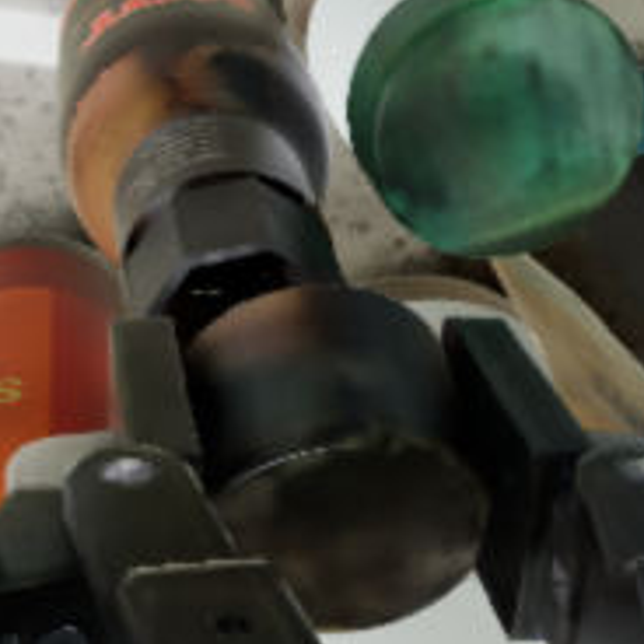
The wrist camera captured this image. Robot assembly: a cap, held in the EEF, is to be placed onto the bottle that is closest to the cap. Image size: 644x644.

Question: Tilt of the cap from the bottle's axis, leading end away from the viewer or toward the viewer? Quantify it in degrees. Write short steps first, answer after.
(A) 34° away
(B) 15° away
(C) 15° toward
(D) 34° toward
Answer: Leading end at (307, 389)
20 mm back along its center line: (332, 514)
If it were straight, that would be at (336, 477)
The difference has a component of 38.5 px away from the viewer
At about 7.58 px/mm, that's 38.5 / 7.58 = 5.1 mm
Its back end leans asin(5.1 / 20) = 15° that way, so its leading end points toward the viewer
Answer: C

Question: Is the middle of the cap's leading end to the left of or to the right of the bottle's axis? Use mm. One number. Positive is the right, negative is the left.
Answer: 5.3

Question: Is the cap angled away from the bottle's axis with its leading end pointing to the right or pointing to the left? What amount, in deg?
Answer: 4° right

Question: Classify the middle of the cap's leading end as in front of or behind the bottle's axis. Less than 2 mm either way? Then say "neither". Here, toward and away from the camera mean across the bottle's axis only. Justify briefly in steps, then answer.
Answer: Leading end at (307, 389), bottle at (248, 342)
Gap along the axis ≈ 5.3 mm
Pushed straight on, it lands at (300, 369)
Its miss has a component of 40.6 px away from the viewer
Scale that way ≈ 7.06 px/mm
Offset = 40.6 / 7.06 = 5.8 mm
Answer: Behind

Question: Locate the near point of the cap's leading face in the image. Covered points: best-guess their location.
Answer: (276, 288)

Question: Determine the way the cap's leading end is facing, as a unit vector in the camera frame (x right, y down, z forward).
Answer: [-0.01, -0.66, 0.75]

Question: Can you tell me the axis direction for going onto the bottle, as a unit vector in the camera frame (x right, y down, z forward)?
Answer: [-0.01, -0.44, 0.90]
